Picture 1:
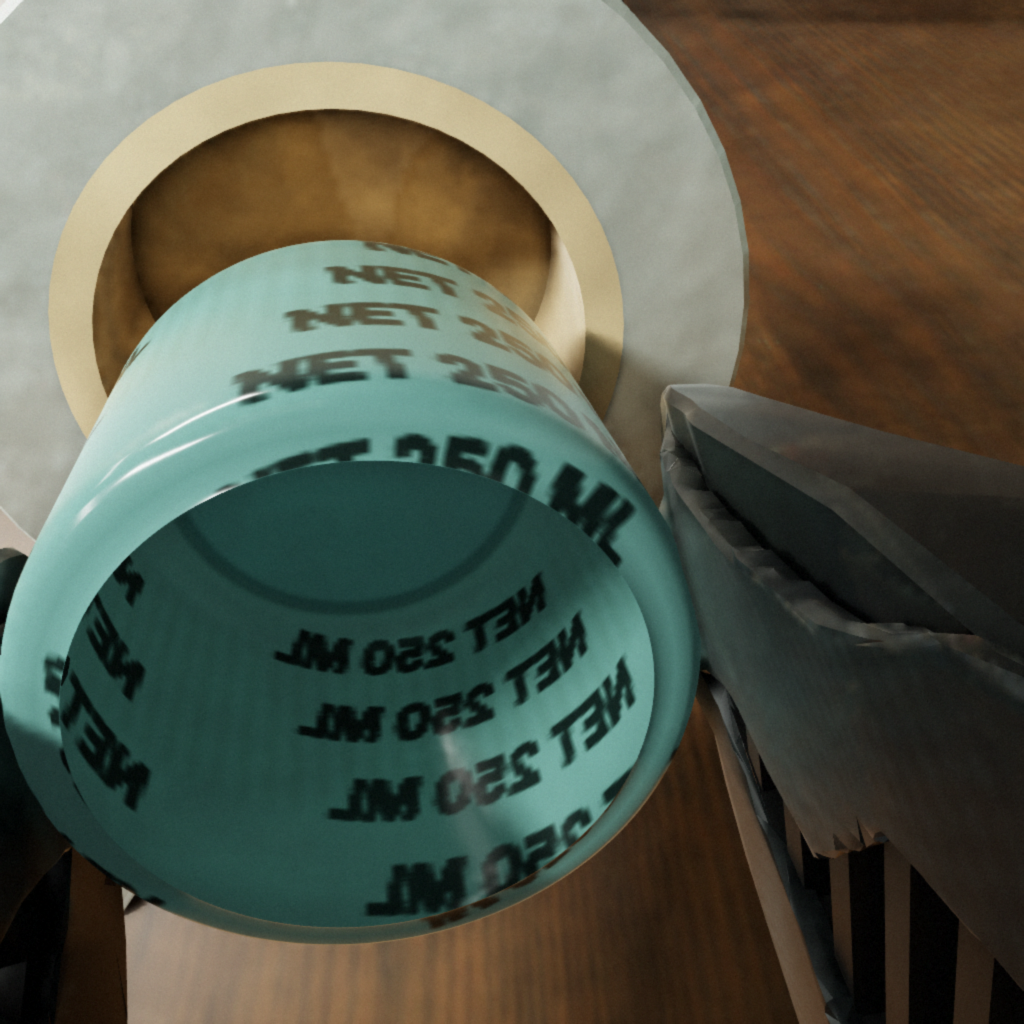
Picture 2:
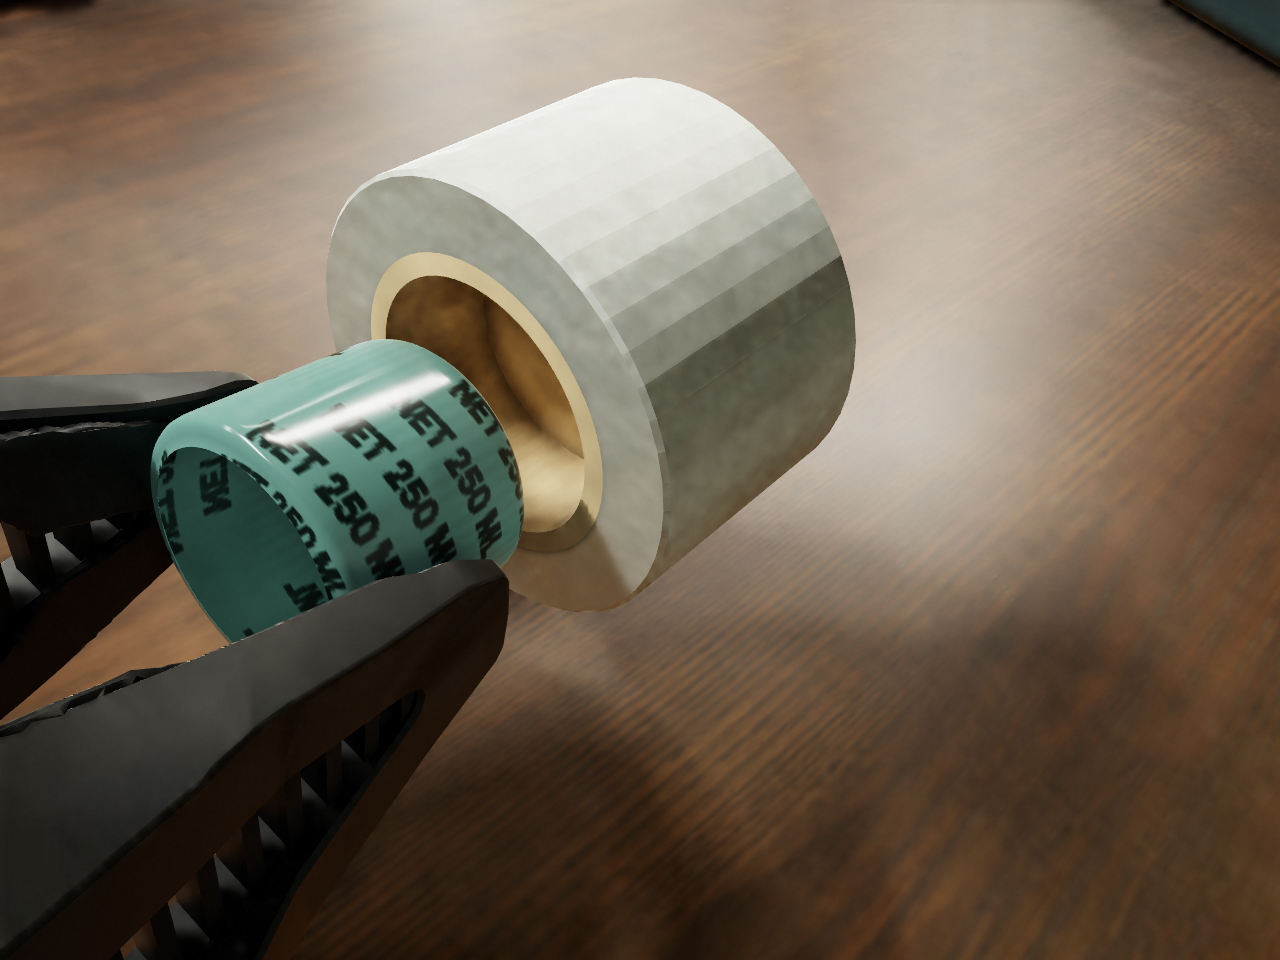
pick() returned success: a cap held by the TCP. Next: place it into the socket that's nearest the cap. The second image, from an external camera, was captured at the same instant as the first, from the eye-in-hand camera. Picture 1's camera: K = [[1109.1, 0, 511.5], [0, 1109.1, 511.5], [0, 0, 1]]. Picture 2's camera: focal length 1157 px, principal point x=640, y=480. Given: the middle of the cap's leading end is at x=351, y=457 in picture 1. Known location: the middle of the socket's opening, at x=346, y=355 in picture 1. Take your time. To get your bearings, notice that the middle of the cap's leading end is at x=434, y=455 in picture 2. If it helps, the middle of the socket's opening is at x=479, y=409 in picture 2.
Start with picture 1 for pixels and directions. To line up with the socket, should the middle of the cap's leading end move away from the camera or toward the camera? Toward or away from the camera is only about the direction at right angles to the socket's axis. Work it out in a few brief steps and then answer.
Picture 1: leading end at x=351, y=457, socket at x=346, y=355
Picture 2: leading end at x=434, y=455, socket at x=479, y=409
Let g be the gap along the axis, d the offset away from picture 1's camera, and s the offset to the right in picture 1
s ≈ 0.3 mm
In picture 1 it looks 6.9 mm out along the axis: 0.47 g + 0.88 d = 6.9
In picture 2 it looks 7.6 mm out along the axis: 0.85 g + 0.49 d - 0.2 s = 7.6
Solving: g = 6.5 mm, d = 4.4 mm
Answer: toward
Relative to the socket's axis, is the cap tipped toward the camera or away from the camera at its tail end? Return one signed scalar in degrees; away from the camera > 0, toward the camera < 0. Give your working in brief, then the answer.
Leading end at x=351, y=457
20 mm back along its center line: x=362, y=621
If it were straight, that would be at x=352, y=658
The difference has a component of 33.9 px toward the camera
At about 13.65 px/mm, that's 33.9 / 13.65 = 2.5 mm
Its tail end leans asin(2.5 / 20) = 7° that way, so its leading end points away from the camera
Answer: -7
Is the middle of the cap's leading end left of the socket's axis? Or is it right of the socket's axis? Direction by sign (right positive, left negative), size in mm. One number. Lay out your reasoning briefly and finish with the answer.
Leading end at x=351, y=457, socket at x=346, y=355
Gap along the axis ≈ 6.5 mm
Pushed straight in, it lands at x=350, y=408
Its miss has a component of 4.0 px right
Scale that way ≈ 13.91 px/mm
Offset = 4.0 / 13.91 = 0.3 mm
Answer: 0.3
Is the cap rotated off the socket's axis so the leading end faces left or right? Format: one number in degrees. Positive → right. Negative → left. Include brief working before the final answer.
Leading end at x=351, y=457
20 mm back along its center line: x=362, y=621
If it were straight, that would be at x=352, y=658
The difference has a component of 10.4 px right
At about 18.63 px/mm, that's 10.4 / 18.63 = 0.6 mm
Its tail end leans asin(0.6 / 20) = 2° that way, so its leading end points left
Answer: -2
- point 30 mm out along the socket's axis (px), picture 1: x=346, y=642
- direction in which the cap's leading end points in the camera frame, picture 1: [-0.16, -0.48, 0.86]
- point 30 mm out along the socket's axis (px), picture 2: x=273, y=533
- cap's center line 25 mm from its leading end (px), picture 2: x=268, y=552
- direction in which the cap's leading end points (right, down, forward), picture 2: [0.58, -0.43, 0.69]
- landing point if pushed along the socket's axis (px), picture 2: x=473, y=431
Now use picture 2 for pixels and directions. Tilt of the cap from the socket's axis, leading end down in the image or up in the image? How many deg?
down, 1°
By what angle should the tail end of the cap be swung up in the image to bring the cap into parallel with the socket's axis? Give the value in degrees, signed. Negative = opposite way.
-1
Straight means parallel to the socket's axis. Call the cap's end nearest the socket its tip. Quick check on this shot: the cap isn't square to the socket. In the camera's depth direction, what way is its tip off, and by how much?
Away from the camera, 7°
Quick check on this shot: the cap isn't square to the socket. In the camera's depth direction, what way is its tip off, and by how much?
Away from the camera, 7°
